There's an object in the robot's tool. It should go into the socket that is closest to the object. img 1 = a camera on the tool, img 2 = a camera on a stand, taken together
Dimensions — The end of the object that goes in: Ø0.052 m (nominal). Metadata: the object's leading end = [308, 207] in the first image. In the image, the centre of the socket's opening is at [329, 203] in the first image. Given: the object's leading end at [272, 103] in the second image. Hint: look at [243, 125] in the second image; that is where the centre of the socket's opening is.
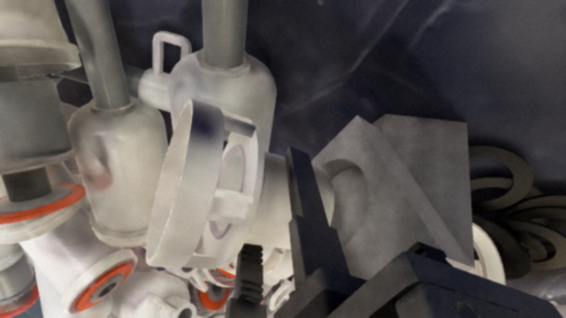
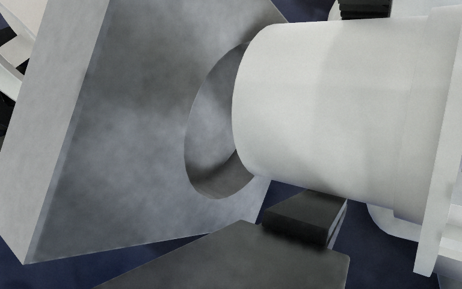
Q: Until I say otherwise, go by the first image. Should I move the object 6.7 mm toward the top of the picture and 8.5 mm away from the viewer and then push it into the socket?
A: Not yet. That move goes the wrong way. Tilt the object's rear end 7° toward the top of the picture and 7° toward the viewer, pivoting on its leading end. Move the object 6.7 mm toward the top of the picture and 8.5 mm toward the viewer. Then guide it straight in.
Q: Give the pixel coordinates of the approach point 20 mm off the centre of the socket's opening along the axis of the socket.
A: [304, 193]
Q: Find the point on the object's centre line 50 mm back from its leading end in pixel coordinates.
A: [232, 191]
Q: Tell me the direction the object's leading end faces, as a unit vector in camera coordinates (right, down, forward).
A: [0.87, 0.24, 0.43]
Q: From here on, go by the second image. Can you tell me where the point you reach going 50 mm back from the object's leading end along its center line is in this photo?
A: [442, 120]
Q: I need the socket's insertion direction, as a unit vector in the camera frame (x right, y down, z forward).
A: [-0.77, -0.32, 0.55]
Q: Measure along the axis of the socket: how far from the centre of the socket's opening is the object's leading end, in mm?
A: 6.7 mm
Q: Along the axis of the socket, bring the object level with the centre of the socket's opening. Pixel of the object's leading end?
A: [257, 98]
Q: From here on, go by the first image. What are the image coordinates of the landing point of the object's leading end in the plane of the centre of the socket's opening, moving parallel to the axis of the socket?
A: [316, 210]
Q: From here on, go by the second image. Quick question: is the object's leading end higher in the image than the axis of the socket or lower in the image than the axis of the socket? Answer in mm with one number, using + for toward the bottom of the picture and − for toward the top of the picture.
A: -10.4
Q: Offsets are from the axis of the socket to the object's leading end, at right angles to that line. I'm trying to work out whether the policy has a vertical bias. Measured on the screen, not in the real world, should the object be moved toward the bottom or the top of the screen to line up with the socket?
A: Bottom
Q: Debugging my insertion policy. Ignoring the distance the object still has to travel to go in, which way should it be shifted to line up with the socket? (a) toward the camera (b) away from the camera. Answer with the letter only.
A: a
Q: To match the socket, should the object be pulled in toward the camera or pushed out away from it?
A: Pulled in
